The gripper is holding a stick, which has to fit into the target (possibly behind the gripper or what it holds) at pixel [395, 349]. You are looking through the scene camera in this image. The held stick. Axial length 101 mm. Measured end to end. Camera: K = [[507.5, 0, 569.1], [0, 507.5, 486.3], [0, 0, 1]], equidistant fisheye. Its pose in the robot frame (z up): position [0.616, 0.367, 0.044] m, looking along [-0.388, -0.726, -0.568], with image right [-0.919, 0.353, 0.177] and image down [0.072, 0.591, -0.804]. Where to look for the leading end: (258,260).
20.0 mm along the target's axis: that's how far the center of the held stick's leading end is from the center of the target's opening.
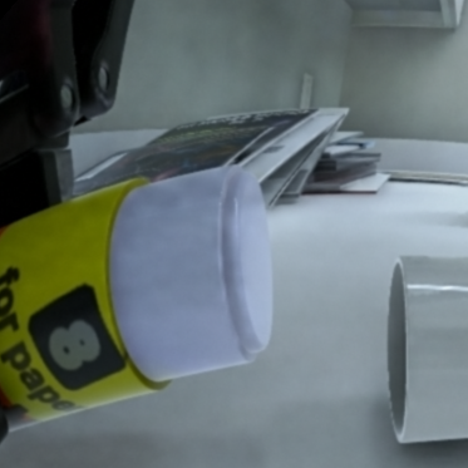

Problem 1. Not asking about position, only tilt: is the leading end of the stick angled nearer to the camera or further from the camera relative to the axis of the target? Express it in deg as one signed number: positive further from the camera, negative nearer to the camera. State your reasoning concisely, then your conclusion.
Leading end at (258,260)
30 mm back along its center line: (70,307)
If it were straight, that would be at (66,289)
The difference has a component of 2.8 px further from the camera
At about 3.14 px/mm, that's 2.8 / 3.14 = 0.9 mm
Its rear end leans asin(0.9 / 30) = 2° that way, so its leading end points nearer to the camera
Final answer: -2
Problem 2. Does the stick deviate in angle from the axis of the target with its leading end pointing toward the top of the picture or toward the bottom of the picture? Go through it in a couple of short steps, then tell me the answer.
Leading end at (258,260)
30 mm back along its center line: (70,307)
If it were straight, that would be at (66,289)
The difference has a component of 17.9 px toward the bottom of the picture
At about 7.17 px/mm, that's 17.9 / 7.17 = 2.5 mm
Its rear end leans asin(2.5 / 30) = 5° that way, so its leading end points toward the top of the picture
Final answer: Up
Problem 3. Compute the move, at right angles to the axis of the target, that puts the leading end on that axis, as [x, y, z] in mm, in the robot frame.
[0.2, -3.9, -15.7]
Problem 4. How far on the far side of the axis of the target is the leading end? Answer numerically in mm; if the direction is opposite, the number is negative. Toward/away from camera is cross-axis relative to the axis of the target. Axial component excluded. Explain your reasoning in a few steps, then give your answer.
Leading end at (258,260), target at (395,349)
Gap along the axis ≈ 20.0 mm
Pushed straight in, it lands at (403,254)
Its miss has a component of 6.4 px nearer to the camera
Scale that way ≈ 0.78 px/mm
Offset = 6.4 / 0.78 = 8.2 mm
Final answer: -8.2
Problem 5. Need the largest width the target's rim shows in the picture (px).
174 px
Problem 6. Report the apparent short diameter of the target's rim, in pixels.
19 px
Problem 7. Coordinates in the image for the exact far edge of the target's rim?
(387,343)
